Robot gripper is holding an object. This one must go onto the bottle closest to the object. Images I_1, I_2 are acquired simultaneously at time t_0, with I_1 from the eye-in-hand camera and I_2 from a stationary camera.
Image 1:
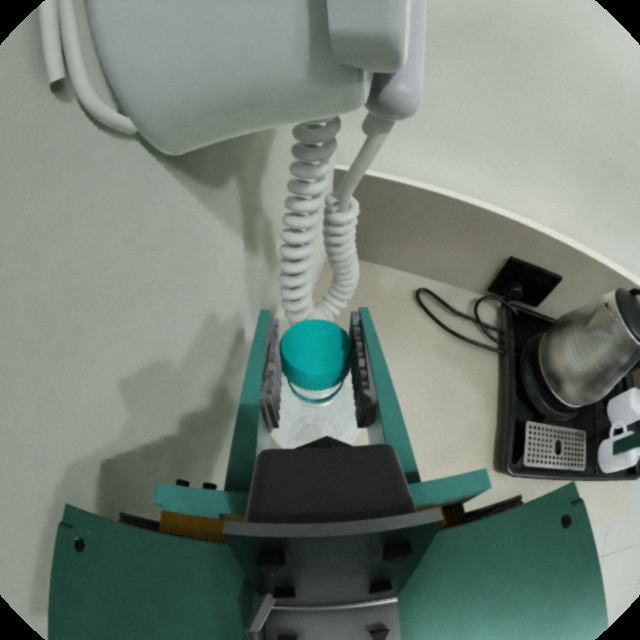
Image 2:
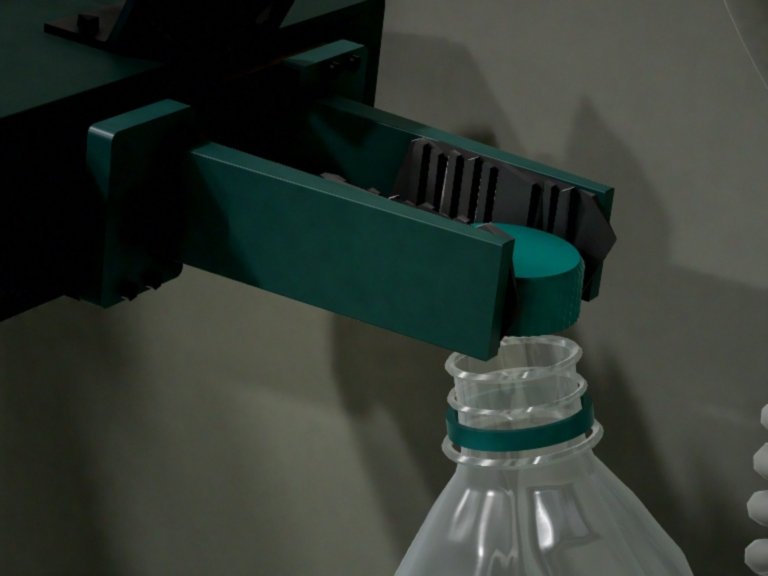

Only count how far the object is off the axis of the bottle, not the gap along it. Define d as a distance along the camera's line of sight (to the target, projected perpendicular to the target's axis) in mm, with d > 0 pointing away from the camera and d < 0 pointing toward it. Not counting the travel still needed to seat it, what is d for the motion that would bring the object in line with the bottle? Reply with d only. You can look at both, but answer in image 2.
-1.2
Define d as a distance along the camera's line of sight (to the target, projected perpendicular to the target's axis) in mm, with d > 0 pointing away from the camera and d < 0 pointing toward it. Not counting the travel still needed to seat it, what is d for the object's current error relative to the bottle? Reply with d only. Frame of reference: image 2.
1.2
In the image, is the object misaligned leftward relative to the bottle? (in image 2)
Yes
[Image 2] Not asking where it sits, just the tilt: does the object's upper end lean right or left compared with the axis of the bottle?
Right
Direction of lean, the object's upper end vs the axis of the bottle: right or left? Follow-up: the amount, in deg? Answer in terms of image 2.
12 degrees right
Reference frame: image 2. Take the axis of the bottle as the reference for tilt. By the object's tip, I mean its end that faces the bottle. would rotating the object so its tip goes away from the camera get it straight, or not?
no
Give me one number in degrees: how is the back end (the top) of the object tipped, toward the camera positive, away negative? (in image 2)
+7°
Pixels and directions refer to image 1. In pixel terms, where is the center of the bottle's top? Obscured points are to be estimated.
[316, 366]
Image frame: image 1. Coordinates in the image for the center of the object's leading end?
[315, 361]
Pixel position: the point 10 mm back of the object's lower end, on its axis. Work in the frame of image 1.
[315, 346]
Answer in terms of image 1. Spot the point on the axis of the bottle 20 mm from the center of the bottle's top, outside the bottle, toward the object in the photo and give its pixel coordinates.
[316, 347]
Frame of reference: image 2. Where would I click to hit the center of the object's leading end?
[500, 305]
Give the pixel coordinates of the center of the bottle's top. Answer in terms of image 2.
[512, 354]
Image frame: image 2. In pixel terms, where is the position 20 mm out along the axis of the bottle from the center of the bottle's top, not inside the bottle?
[502, 258]
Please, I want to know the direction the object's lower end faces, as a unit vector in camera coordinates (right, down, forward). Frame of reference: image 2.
[-0.09, 0.92, 0.38]
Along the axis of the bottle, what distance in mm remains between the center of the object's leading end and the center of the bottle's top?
10.2 mm
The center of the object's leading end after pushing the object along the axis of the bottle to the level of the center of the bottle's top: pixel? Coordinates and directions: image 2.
[505, 353]
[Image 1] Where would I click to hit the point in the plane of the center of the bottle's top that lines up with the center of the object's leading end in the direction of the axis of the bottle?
[315, 369]
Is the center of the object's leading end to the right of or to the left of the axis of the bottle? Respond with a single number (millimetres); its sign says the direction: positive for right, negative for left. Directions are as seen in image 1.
-0.1
